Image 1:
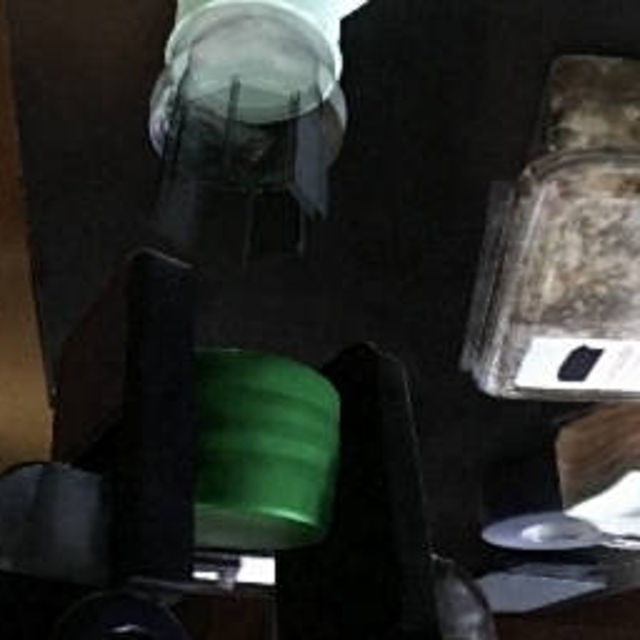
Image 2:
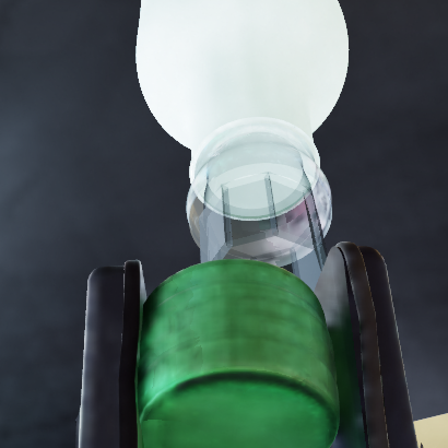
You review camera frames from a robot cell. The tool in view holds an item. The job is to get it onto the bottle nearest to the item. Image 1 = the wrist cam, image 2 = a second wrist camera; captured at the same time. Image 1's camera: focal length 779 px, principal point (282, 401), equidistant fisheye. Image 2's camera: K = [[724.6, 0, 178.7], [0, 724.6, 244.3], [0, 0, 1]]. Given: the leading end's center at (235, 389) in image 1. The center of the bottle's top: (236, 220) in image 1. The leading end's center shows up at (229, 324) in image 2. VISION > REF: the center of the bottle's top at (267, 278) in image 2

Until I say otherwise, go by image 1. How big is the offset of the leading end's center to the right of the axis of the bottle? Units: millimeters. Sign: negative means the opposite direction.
+1.8
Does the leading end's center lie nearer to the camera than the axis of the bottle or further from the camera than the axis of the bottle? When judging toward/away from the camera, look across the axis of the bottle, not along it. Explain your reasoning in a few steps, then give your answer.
Image 1: leading end at (235, 389), bottle at (236, 220)
Image 2: leading end at (229, 324), bottle at (267, 278)
Let g be the gap along the axis, d the offset away from image 1's camera, and s the offset to the right in image 1
s ≈ 1.8 mm
In image 1 it looks 20.2 mm out along the axis: 0.81 g + 0.58 d - 0.01 s = 20.2
In image 2 it looks 5.6 mm out along the axis: 0.73 g - 0.64 d + 0.25 s = 5.6
Solving: g = 16.9 mm, d = 11.2 mm
So: Further
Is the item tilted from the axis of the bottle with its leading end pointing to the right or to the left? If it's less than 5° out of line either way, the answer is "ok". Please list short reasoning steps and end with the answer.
Leading end at (235, 389)
10 mm back along its center line: (227, 468)
If it were straight, that would be at (228, 467)
The difference has a component of 1.6 px to the left
At about 8.53 px/mm, that's 1.6 / 8.53 = 0.2 mm
Its back end leans asin(0.2 / 10) = 1° that way, so its leading end points to the right
So: ok
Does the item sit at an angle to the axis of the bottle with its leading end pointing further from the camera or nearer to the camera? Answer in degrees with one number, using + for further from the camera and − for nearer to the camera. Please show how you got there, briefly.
If it were straight, the item would be seen about 67° from end-on
It's seen about 69° from end-on
Its back end leans 69 - 67 = 2° further from the camera, so its leading end points nearer to the camera
So: -2
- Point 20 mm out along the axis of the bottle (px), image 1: (221, 373)
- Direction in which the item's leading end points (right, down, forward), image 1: [0.08, -0.93, 0.35]
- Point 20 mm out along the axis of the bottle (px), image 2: (280, 381)
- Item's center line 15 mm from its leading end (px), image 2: (235, 416)
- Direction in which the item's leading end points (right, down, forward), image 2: [0.00, -0.66, 0.75]
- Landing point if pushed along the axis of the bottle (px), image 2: (223, 239)
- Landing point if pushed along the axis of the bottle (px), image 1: (246, 271)
